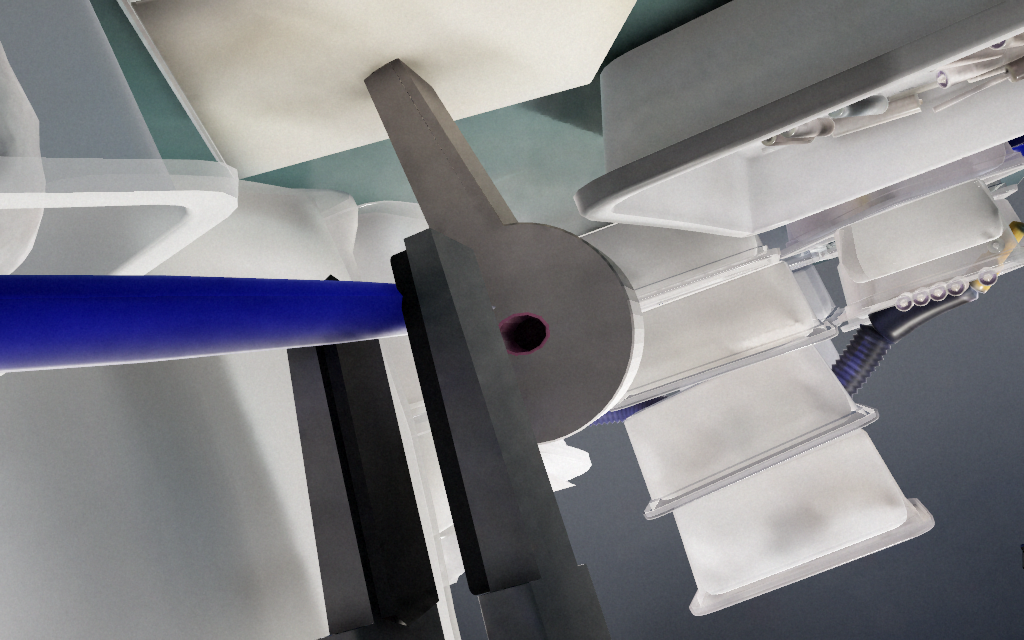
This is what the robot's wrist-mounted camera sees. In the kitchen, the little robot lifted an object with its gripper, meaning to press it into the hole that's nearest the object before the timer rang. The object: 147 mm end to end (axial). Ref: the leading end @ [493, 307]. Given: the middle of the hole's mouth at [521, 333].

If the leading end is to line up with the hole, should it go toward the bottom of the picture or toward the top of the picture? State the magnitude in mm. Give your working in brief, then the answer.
Leading end at [493, 307], hole at [521, 333]
Gap along the axis ≈ 25.0 mm
Pushed straight in, it lands at [522, 310]
Its miss has a component of 23.3 px toward the top of the picture
Scale that way ≈ 4.74 px/mm
Offset = 23.3 / 4.74 = 4.9 mm
=> 4.9 mm down
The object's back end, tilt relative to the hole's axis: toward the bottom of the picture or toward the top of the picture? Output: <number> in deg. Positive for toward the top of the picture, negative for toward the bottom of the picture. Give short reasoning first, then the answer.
Leading end at [493, 307]
50 mm back along its center line: [359, 312]
If it were straight, that would be at [399, 297]
The difference has a component of 14.2 px toward the bottom of the picture
At about 7.66 px/mm, that's 14.2 / 7.66 = 1.9 mm
Its back end leans asin(1.9 / 50) = 2° that way, so its leading end points toward the top of the picture
=> -2
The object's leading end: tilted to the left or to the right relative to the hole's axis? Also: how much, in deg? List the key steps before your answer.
Leading end at [493, 307]
50 mm back along its center line: [359, 312]
If it were straight, that would be at [399, 297]
The difference has a component of 40.7 px to the left
At about 7.21 px/mm, that's 40.7 / 7.21 = 5.6 mm
Its back end leans asin(5.6 / 50) = 6° that way, so its leading end points to the right
=> 6° right
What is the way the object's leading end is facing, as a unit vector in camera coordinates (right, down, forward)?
[0.33, -0.03, 0.94]
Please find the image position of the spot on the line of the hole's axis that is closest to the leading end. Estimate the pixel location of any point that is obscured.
[492, 334]
